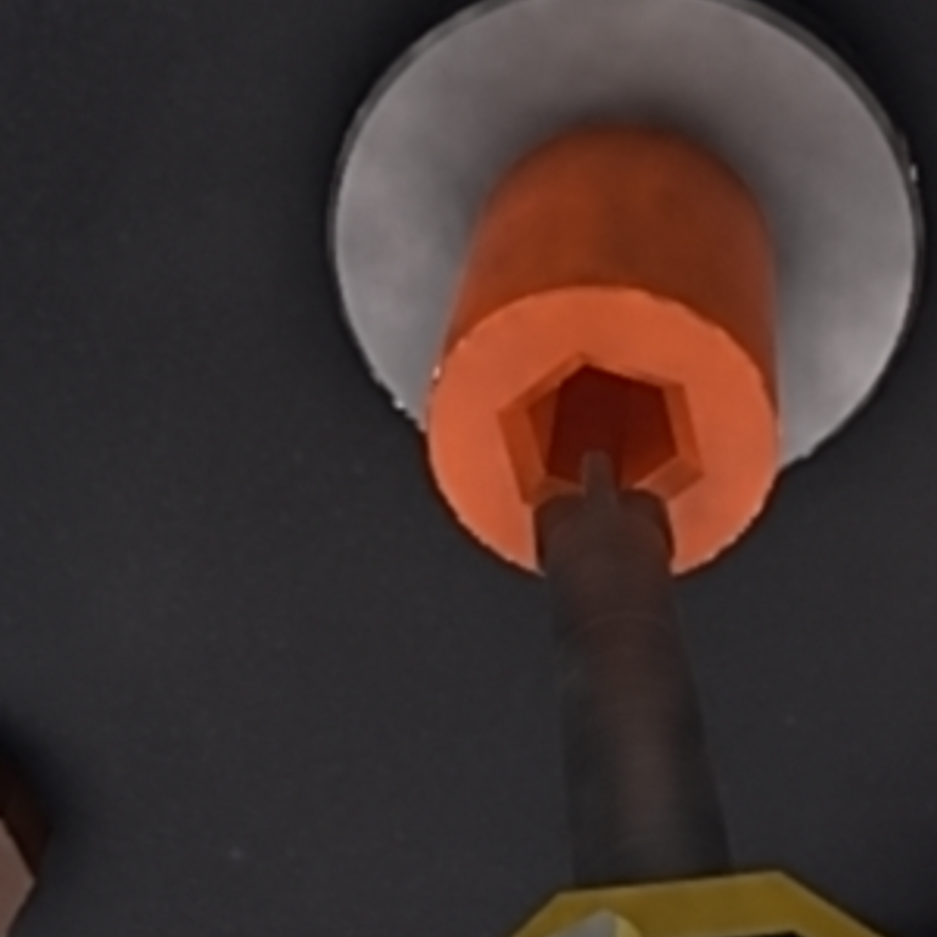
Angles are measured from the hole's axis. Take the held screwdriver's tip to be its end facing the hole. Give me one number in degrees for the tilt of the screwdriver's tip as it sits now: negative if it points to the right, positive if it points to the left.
+6°

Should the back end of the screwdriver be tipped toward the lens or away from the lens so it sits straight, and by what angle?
Away from the lens, 9°

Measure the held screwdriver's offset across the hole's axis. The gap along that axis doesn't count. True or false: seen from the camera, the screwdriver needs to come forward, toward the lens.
True
